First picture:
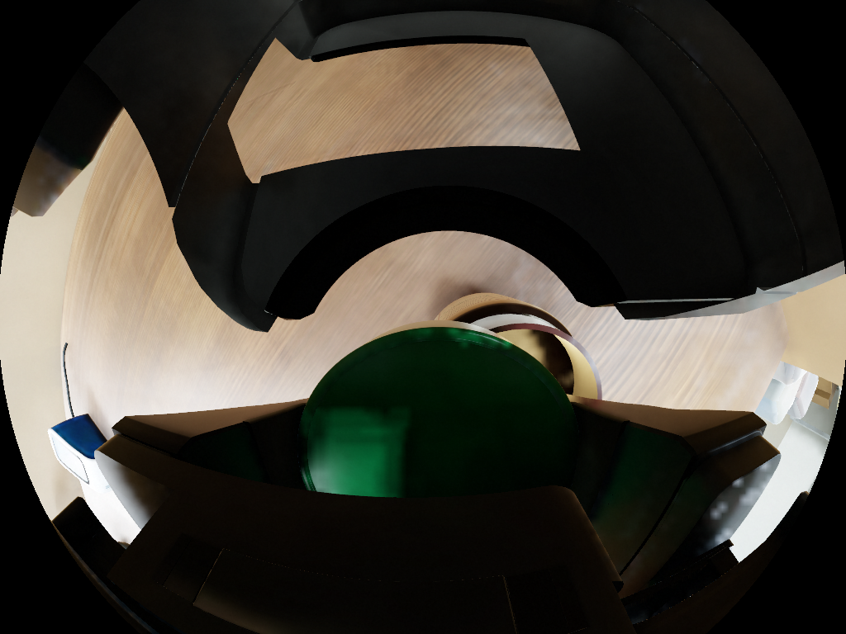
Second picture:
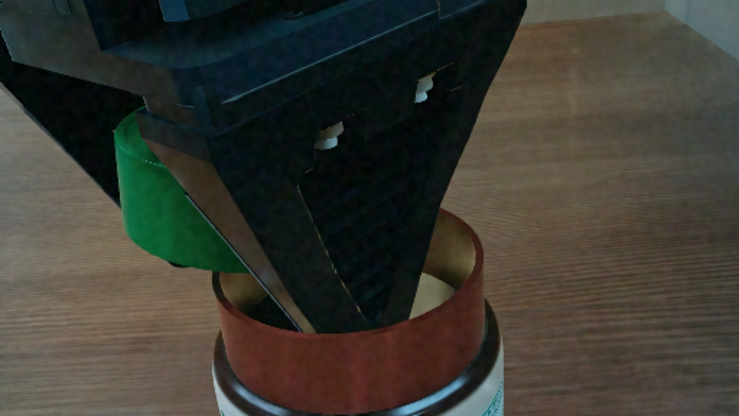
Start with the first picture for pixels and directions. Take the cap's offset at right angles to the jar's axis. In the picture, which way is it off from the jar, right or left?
left

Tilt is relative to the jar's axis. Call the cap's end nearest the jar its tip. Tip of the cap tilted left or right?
Left

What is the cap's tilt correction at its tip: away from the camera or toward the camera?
The tip needs 6° toward the camera.

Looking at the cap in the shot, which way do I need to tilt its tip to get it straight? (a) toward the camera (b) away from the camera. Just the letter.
a

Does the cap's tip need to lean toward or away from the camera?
It needs to lean toward the camera.
